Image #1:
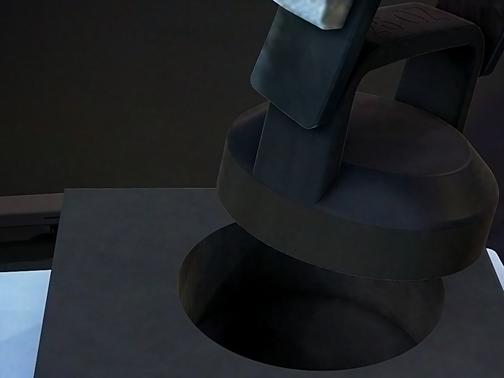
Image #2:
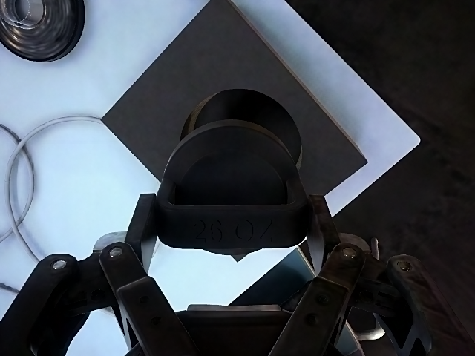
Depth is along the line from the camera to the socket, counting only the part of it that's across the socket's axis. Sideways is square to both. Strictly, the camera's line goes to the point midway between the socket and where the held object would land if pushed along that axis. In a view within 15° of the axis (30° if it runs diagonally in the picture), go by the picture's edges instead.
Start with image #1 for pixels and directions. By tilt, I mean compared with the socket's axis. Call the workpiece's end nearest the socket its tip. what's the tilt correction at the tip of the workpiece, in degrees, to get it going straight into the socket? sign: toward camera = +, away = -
-7°
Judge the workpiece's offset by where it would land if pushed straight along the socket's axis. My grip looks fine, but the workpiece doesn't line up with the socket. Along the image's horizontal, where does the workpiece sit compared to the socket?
To the right of it.
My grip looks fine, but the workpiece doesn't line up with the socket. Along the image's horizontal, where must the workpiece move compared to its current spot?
To the left of it.
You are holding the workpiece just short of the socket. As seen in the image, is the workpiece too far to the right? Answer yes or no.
Yes
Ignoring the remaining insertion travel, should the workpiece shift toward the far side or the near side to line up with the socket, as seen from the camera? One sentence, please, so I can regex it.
It should shift toward the far side.
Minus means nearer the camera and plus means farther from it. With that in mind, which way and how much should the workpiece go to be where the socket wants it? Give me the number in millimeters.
+6.7 mm
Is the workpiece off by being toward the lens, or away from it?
Toward the lens, 6.7 mm.
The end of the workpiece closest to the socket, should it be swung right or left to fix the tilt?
It should be swung right.
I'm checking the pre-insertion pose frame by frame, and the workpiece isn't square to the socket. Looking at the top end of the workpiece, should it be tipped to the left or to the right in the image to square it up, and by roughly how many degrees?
To the left, about 8°
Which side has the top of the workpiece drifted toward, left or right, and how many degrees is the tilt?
Right, 8°
